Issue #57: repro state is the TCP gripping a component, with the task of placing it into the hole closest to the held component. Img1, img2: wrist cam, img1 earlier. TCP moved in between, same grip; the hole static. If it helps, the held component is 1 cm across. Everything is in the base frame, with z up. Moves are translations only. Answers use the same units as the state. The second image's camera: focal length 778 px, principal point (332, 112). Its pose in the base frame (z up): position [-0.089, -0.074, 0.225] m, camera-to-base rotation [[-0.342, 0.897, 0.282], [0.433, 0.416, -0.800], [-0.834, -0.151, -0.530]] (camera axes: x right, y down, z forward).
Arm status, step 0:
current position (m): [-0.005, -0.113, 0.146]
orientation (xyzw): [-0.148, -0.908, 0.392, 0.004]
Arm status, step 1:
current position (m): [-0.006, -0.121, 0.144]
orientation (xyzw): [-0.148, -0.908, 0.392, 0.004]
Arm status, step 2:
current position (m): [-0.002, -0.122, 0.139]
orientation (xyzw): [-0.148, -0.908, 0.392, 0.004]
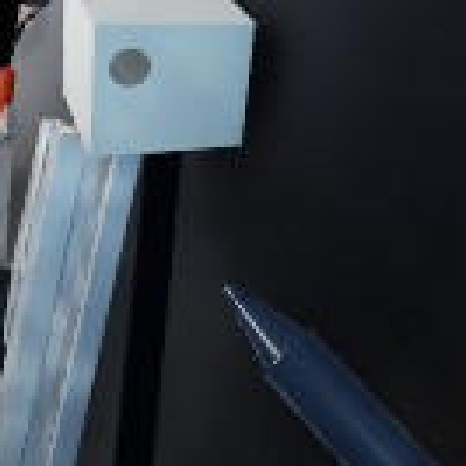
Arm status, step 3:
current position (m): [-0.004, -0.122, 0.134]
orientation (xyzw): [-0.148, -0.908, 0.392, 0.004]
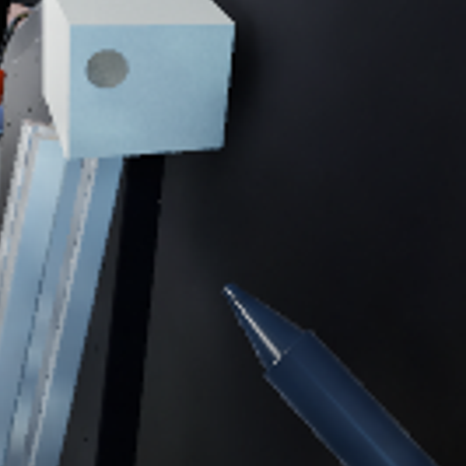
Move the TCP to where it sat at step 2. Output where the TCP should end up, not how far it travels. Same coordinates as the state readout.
[-0.002, -0.122, 0.139]
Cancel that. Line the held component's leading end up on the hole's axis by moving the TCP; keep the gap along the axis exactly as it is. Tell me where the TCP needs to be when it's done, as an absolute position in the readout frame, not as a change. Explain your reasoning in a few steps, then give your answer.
Now at [-0.004, -0.122, 0.134]
Move by [0.000, 0.000, 0.001]
x: -0.004 + 0.000 = -0.004
y: -0.122 + 0.000 = -0.122
z: 0.134 + 0.001 = 0.135
Final answer: [-0.004, -0.122, 0.135]
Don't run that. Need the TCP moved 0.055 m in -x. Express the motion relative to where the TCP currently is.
[-0.055, 0.000, 0.000]
